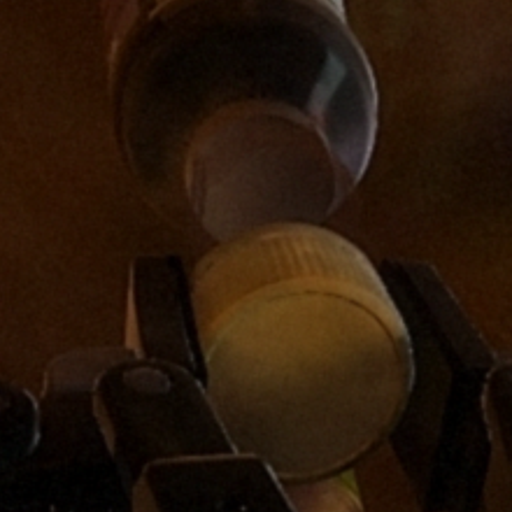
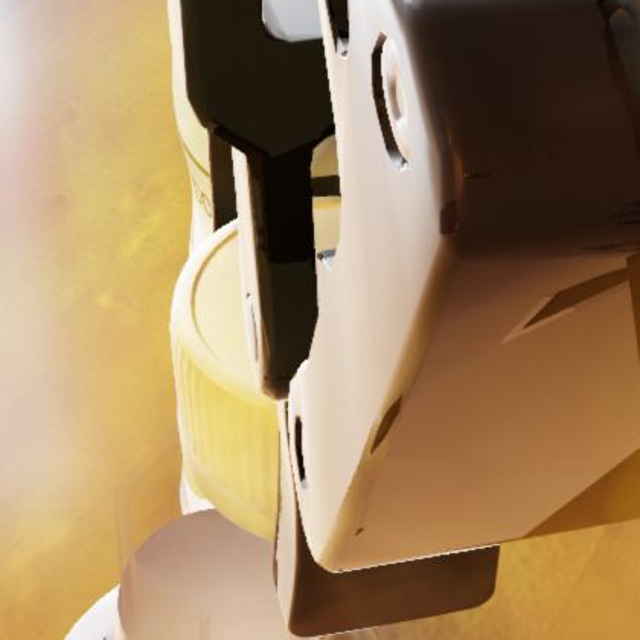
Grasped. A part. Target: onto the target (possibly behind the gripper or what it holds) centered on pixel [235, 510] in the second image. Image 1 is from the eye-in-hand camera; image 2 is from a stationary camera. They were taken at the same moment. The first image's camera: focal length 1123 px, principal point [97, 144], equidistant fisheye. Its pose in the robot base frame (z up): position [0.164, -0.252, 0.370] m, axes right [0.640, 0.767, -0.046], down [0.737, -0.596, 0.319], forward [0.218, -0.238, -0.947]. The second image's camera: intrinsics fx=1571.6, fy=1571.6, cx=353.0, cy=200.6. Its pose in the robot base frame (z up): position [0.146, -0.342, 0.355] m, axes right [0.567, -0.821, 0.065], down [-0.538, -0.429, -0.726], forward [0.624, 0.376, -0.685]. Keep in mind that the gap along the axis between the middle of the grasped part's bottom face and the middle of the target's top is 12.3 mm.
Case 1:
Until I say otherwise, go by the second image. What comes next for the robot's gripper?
Tilt the part's back end 3.6 degrees right, pivoting on its leading end. Move the part 11 mm left and 3 mm toward the camera. Then push it straight on.
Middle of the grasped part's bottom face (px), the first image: [279, 327]
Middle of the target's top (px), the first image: [277, 228]
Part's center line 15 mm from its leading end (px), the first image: [295, 373]
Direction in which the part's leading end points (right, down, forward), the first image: [0.00, -0.27, 0.96]
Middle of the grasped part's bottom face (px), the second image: [336, 425]
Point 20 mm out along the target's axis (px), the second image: [237, 396]
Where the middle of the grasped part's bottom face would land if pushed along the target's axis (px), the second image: [330, 493]
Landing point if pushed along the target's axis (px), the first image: [271, 291]
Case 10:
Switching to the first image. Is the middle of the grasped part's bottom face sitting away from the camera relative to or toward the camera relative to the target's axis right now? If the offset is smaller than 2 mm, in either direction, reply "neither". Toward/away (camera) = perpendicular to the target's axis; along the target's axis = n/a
Away
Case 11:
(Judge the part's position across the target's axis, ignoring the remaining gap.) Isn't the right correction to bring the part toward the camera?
Yes
